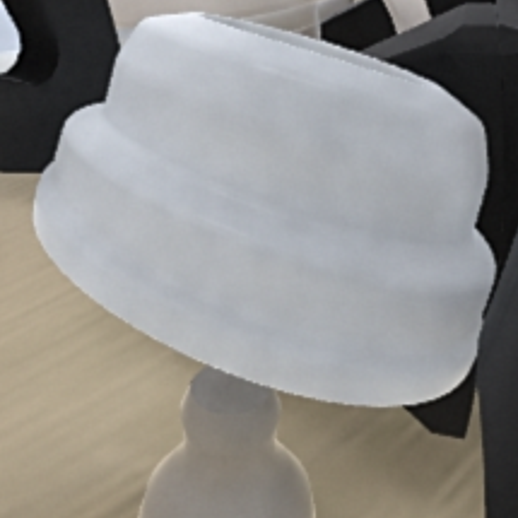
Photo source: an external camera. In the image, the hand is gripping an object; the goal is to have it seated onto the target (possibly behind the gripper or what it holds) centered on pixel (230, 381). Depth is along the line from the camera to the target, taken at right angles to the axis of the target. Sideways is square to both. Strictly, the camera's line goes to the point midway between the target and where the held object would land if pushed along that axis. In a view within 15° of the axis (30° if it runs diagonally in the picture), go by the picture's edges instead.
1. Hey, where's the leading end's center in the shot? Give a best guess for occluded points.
(260, 260)
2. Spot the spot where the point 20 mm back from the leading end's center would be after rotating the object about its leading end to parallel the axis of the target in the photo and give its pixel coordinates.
(246, 81)
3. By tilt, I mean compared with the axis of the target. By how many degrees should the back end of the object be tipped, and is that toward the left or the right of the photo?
20.0°, toward the left.
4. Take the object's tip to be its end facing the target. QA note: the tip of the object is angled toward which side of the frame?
Left
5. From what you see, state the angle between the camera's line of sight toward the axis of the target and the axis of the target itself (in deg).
49.8°
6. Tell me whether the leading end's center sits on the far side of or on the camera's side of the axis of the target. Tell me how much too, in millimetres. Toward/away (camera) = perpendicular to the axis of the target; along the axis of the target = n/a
far side, 5 mm
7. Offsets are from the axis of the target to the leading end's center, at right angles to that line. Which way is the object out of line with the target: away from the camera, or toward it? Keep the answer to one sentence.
It is out of line away from the camera.
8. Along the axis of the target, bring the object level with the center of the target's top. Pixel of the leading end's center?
(261, 355)
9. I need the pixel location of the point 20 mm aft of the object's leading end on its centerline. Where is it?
(311, 82)
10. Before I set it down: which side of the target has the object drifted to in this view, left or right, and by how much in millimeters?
Right, 4 millimeters
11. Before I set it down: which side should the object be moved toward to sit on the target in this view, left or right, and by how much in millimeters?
Left, 4 millimeters
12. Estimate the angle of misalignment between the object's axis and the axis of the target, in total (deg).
21.4°
